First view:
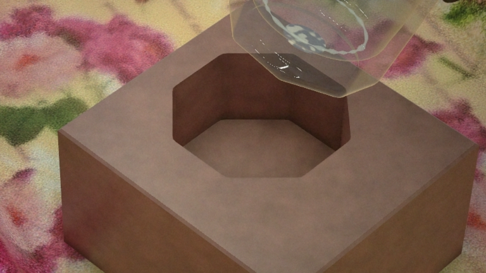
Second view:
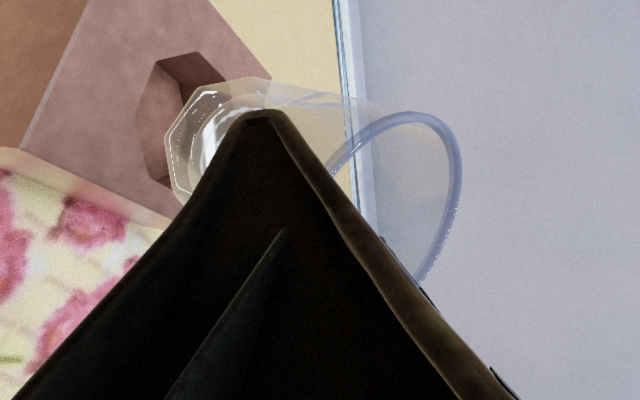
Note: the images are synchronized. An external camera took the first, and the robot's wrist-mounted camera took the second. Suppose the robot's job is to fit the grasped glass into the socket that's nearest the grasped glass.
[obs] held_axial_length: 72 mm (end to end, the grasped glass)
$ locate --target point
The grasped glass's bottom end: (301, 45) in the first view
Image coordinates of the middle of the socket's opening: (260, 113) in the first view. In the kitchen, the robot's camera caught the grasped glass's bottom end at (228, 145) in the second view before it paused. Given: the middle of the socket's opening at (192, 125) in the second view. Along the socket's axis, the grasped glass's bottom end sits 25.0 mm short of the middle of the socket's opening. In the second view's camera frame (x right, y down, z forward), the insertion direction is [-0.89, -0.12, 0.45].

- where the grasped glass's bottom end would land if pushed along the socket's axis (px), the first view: (296, 107)
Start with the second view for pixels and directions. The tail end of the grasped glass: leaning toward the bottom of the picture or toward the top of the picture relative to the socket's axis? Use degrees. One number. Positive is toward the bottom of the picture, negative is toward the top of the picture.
15
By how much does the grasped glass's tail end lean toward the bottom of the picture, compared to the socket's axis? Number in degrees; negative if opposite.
15
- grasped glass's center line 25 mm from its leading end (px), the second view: (271, 171)
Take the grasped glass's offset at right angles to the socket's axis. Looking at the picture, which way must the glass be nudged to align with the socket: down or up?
Up
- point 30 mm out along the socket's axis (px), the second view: (256, 129)
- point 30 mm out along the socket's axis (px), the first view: (264, 38)
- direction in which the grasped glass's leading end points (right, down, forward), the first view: [-0.39, 0.75, 0.53]
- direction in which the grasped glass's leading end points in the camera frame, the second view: [-0.66, -0.40, 0.64]
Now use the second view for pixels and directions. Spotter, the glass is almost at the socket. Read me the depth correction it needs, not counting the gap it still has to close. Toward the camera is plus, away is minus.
-9.3 mm
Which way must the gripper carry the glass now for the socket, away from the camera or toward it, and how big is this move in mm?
Away from the camera, 9.3 mm.
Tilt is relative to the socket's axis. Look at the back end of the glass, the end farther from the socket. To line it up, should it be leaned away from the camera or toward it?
Away
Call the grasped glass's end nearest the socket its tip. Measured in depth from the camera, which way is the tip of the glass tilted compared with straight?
Away from the camera
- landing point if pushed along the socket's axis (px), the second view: (174, 141)
